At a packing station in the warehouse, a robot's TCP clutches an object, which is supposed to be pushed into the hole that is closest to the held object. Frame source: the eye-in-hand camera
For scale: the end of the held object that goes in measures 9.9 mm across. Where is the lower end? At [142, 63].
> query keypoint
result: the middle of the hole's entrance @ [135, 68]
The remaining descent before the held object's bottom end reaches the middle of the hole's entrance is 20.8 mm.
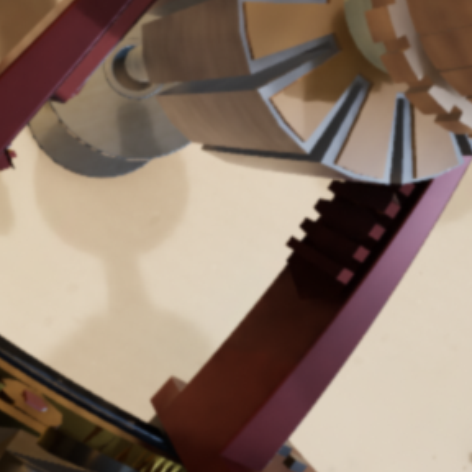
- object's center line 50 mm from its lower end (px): [208, 51]
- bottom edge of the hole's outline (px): [135, 90]
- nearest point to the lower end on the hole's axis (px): [151, 50]
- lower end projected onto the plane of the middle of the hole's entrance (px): [126, 79]
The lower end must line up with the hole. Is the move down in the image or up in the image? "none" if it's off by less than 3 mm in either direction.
up
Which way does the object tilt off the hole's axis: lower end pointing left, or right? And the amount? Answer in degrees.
left, 4°
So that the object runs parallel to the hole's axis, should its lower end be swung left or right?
right
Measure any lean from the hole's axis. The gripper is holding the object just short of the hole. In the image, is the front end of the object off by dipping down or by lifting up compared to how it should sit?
up
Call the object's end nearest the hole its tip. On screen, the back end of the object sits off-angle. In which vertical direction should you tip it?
Up
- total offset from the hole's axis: 5 mm
